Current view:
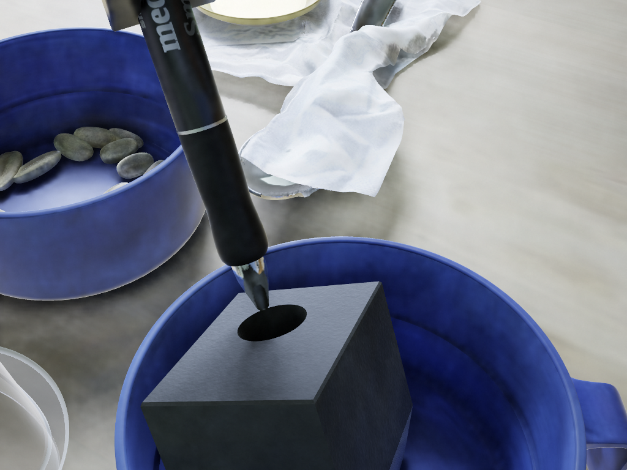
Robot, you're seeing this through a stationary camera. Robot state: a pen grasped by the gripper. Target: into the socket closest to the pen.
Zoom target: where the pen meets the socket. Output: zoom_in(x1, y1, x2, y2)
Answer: zoom_in(140, 160, 400, 420)
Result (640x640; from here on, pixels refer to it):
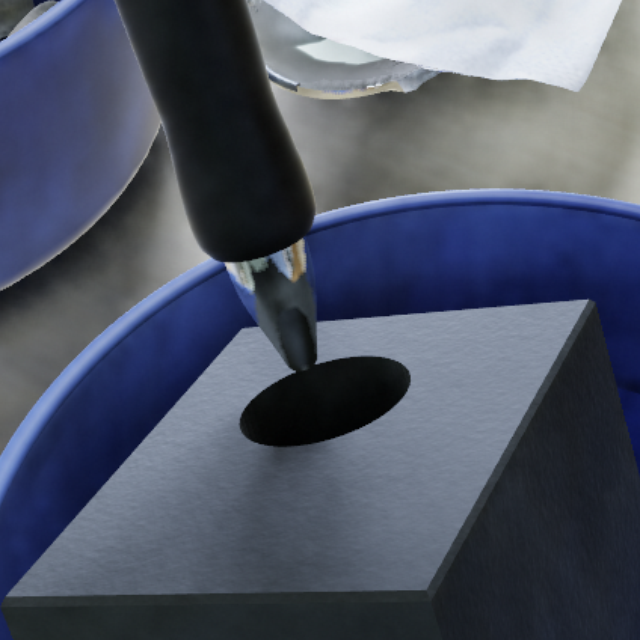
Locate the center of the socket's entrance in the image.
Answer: (324, 399)
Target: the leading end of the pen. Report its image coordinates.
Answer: (303, 365)
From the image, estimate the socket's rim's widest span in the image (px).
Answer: 178 px
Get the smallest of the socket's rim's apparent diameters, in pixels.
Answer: 76 px
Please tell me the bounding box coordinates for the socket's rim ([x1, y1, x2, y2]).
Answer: [239, 356, 410, 446]
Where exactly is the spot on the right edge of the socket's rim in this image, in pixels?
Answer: (409, 372)
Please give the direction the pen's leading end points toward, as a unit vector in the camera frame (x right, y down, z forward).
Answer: [0.27, 0.90, 0.35]
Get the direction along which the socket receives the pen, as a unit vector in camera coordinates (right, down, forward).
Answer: [0.25, 0.91, 0.34]
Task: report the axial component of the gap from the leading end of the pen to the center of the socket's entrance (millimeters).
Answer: 2.3 mm
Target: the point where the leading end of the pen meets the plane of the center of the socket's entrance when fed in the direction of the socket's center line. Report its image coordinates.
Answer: (310, 385)
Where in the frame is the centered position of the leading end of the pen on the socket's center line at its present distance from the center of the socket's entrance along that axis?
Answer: (318, 378)
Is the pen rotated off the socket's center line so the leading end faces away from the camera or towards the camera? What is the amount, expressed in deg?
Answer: Away, 1°
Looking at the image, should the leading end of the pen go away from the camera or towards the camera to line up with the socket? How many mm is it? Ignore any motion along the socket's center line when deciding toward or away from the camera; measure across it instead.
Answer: Towards, 4.1 mm
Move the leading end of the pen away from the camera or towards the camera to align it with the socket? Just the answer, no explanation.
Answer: Towards
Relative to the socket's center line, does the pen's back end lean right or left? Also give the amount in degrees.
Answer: Left, 1°
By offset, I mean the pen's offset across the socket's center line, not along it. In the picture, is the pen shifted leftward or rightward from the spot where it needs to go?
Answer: It's shifted leftward.
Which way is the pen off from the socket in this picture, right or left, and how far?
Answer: Left, 0.9 mm
